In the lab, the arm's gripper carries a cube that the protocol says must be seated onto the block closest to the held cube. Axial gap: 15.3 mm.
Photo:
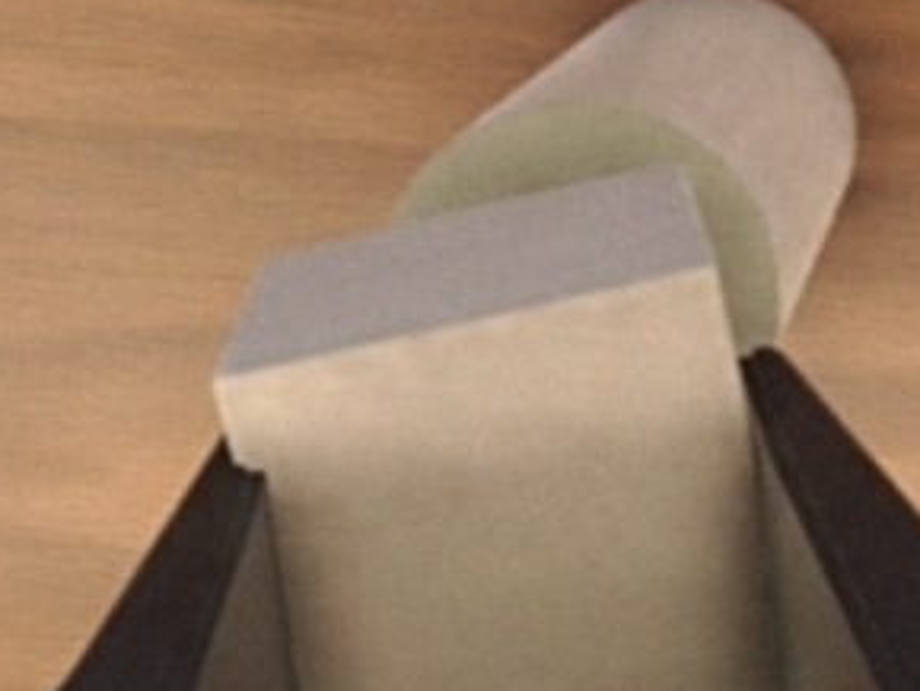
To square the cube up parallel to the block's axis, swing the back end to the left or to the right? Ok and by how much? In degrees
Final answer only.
4° left

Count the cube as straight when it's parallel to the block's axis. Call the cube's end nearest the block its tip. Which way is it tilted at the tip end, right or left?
left

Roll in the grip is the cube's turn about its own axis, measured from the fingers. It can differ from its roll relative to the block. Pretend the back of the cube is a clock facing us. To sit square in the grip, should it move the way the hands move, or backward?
It should move the way the hands move, 6°.

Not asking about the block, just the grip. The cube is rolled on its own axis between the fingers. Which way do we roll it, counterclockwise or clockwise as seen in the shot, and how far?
Clockwise, 6°

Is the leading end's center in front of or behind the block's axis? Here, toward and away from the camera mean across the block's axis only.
behind

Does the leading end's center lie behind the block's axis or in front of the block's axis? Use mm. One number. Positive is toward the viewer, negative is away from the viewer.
-3
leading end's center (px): (515, 395)
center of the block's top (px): (577, 300)
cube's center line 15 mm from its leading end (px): (517, 471)
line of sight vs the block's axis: 16°
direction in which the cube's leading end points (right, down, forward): [0.00, -0.30, 0.95]
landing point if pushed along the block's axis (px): (526, 332)
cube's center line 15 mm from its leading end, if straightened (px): (501, 470)
